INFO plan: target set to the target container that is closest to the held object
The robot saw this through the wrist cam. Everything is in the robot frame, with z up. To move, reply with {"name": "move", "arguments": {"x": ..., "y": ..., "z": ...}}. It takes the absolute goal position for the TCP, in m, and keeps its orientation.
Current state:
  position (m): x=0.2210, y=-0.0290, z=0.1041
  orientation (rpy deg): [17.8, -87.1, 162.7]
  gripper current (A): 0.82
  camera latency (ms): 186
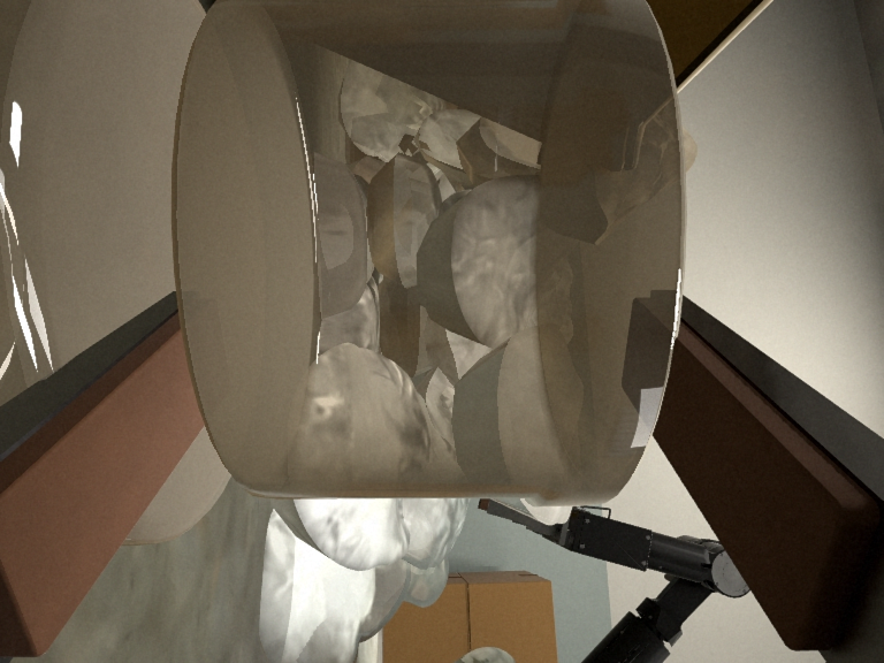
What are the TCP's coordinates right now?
x=0.2210, y=-0.0290, z=0.1041
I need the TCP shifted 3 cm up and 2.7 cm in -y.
{"name": "move", "arguments": {"x": 0.2210, "y": -0.0560, "z": 0.1341}}
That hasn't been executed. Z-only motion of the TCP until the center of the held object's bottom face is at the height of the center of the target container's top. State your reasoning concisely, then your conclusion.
Now at x=0.2210, y=-0.0290, z=0.1041
Move by x=0.0000, y=0.0000, z=-0.0099
x: 0.2210 + 0.0000 = 0.2210
y: -0.0290 + 0.0000 = -0.0290
z: 0.1041 - 0.0099 = 0.0942
Answer: {"name": "move", "arguments": {"x": 0.2210, "y": -0.0290, "z": 0.0942}}
